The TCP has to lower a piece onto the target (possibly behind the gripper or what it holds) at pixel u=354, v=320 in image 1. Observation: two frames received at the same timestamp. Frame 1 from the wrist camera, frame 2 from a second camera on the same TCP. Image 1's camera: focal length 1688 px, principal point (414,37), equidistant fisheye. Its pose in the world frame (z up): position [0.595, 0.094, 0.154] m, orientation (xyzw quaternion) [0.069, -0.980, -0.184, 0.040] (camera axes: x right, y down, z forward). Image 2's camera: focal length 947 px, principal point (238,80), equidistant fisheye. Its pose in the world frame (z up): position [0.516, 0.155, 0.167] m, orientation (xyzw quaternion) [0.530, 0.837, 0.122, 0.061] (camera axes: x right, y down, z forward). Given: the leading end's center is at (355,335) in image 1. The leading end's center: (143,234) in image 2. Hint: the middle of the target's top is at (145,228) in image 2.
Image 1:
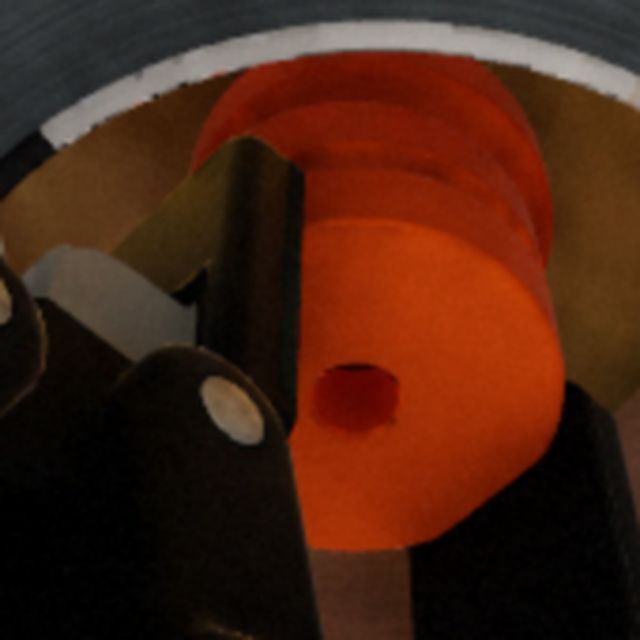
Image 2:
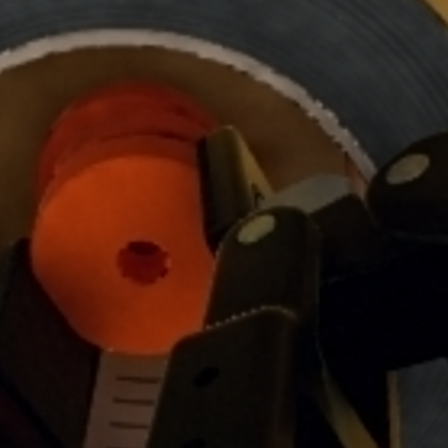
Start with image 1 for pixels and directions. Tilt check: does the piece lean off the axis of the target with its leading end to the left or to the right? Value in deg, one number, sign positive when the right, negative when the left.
1
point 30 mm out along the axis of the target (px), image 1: (363,521)
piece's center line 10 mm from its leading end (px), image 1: (356,401)
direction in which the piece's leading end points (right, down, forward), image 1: [-0.04, -0.42, 0.91]
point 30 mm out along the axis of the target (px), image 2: (131,316)
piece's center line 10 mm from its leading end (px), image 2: (143,262)
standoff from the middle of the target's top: 3 mm
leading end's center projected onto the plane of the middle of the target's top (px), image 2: (144,227)
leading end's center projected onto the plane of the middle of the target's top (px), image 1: (354,320)
